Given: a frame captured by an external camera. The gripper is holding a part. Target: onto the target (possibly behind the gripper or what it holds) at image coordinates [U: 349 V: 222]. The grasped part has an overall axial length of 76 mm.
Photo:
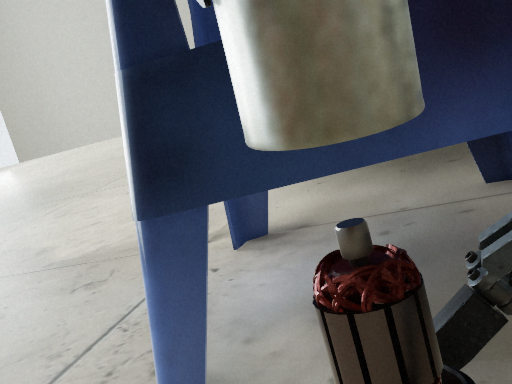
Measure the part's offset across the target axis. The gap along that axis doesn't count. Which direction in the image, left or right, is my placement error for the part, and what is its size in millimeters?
Right, 3 mm

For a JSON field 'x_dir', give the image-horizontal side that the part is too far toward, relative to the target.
right

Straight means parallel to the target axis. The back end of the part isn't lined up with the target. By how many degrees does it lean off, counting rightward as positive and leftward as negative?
+3°

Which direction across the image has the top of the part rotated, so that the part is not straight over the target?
Right

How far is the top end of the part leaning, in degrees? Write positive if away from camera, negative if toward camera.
-4°

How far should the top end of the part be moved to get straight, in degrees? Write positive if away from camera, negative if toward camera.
+4°

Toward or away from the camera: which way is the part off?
Toward the camera

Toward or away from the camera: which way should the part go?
Away from the camera

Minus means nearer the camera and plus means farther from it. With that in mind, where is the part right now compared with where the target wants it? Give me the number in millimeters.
-4 mm
